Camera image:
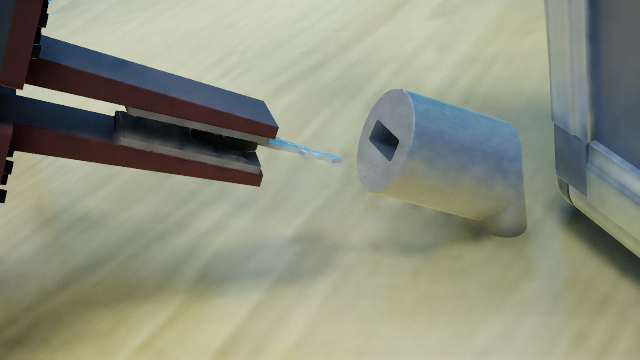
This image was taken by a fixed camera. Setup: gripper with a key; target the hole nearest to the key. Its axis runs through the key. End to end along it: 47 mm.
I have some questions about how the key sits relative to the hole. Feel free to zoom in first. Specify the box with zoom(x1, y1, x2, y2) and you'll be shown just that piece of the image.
zoom(230, 90, 410, 270)
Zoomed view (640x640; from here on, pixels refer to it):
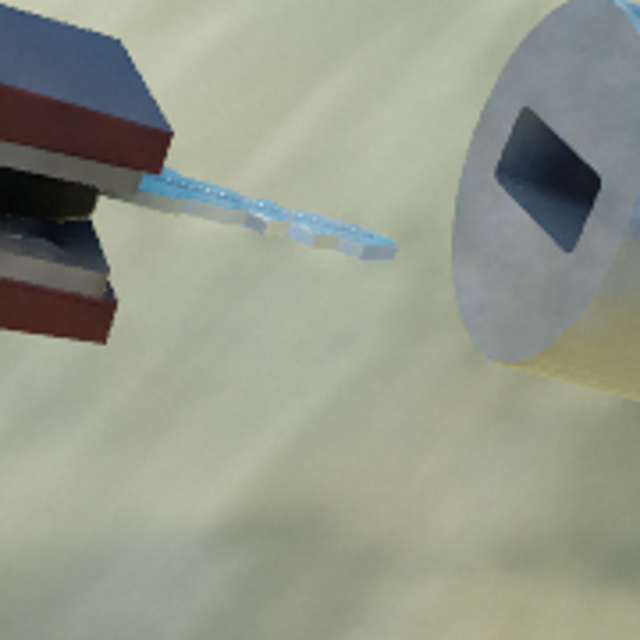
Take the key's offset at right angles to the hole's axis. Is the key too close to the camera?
No.
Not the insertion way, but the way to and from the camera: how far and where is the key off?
5.1 mm too far from the camera
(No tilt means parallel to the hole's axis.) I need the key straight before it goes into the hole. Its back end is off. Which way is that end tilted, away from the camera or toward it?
Away from the camera.
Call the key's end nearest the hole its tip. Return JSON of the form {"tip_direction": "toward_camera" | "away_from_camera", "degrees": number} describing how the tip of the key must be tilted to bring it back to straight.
{"tip_direction": "away_from_camera", "degrees": 15}
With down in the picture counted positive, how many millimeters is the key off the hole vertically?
8.9 mm
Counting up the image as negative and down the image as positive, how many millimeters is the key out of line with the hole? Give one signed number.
+8.9 mm
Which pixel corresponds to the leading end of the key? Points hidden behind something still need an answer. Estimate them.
(395, 252)
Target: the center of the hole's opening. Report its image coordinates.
(546, 178)
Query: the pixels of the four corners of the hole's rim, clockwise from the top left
(523, 101), (604, 179), (570, 258), (492, 176)
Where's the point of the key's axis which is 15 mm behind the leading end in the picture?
(215, 203)
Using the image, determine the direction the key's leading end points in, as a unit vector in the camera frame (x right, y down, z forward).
[0.95, 0.25, 0.17]
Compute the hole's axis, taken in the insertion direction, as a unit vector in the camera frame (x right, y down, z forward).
[0.88, 0.23, 0.42]
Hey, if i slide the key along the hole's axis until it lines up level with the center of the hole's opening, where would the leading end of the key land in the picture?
(488, 277)
